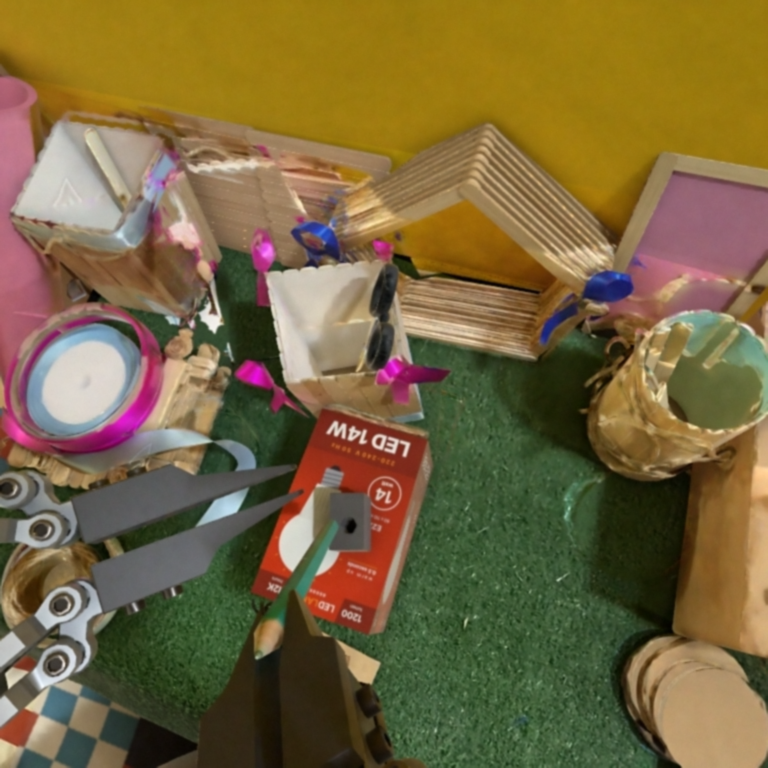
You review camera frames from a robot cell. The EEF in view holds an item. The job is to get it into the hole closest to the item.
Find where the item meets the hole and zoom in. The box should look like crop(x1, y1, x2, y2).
crop(290, 490, 390, 590)
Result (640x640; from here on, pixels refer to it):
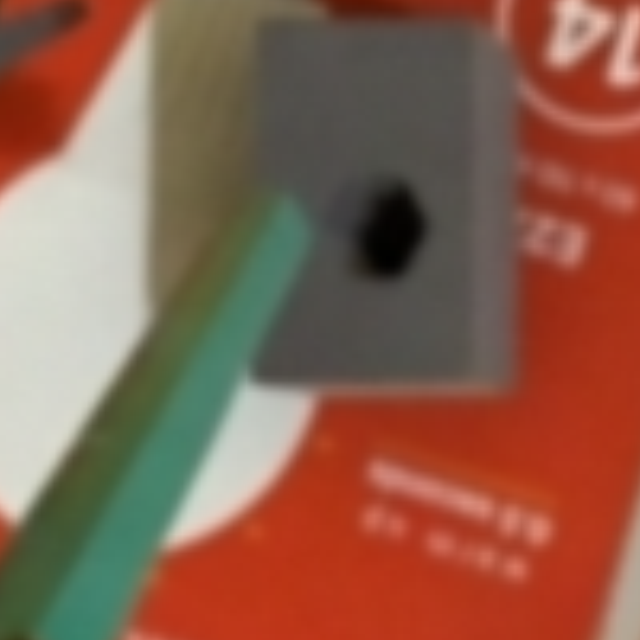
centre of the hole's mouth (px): (373, 226)
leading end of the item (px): (263, 234)
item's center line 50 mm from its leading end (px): (196, 352)
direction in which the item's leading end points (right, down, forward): [0.00, 0.09, 1.00]
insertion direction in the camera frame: [0.12, 0.30, 0.95]
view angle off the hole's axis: 11°
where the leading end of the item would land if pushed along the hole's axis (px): (340, 262)
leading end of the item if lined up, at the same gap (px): (299, 195)
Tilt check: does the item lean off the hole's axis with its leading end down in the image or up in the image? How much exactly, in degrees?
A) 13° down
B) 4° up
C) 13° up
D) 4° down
C
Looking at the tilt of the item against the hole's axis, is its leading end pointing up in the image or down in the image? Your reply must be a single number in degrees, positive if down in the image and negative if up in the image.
-13
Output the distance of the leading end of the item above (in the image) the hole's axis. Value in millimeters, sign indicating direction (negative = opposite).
-3
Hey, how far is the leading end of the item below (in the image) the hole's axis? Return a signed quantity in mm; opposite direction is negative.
3
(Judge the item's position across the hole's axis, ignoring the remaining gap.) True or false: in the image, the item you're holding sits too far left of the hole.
True
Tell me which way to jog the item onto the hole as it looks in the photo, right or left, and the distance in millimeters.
Right, 3 millimeters
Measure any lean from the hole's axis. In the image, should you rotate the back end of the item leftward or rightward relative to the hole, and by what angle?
Leftward, 7°
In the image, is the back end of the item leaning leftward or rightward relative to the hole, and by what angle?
Rightward, 7°
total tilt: 15°
